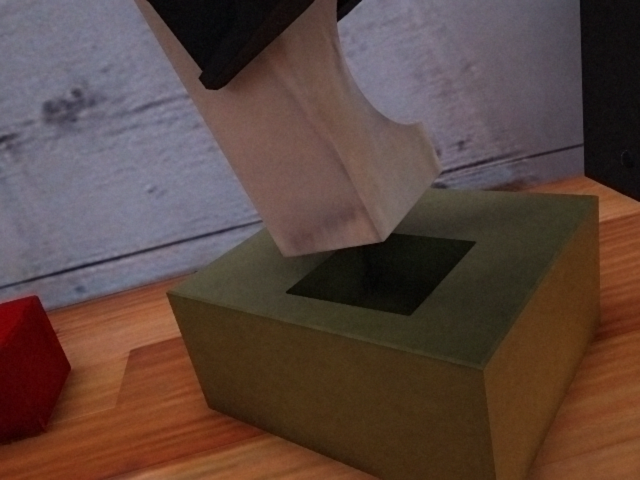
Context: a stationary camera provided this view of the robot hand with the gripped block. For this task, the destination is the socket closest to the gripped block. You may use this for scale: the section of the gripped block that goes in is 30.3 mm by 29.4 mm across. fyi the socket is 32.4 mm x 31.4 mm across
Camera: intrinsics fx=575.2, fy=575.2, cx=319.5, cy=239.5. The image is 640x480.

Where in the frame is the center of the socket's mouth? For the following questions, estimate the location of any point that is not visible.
[381, 267]
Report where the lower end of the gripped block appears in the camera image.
[364, 215]
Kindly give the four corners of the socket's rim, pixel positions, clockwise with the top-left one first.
[284, 292], [362, 230], [477, 241], [408, 317]
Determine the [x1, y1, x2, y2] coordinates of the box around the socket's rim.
[284, 230, 477, 317]
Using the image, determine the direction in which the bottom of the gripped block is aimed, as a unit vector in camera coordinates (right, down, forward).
[0.47, 0.82, 0.33]
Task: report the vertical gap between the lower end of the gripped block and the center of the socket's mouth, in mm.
10.1 mm
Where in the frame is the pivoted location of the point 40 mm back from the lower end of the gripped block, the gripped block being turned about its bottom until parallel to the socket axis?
[328, 34]
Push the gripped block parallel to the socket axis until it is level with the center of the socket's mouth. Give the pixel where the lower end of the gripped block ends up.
[371, 253]
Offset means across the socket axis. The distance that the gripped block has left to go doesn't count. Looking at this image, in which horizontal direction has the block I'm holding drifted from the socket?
To the left.
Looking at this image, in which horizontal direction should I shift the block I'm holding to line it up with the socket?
To the right.
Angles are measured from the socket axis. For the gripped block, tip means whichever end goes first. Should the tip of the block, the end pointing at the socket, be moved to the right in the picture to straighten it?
No
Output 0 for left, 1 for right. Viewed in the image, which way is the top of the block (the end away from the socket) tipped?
0
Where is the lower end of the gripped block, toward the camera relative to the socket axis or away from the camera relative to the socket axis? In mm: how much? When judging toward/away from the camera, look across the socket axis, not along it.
away, 7.5 mm
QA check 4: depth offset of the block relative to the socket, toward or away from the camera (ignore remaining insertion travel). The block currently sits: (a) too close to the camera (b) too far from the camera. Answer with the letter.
b
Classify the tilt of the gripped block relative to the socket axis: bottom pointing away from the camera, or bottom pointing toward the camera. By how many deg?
toward, 2°
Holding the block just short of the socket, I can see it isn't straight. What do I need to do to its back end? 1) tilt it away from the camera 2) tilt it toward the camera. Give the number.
2
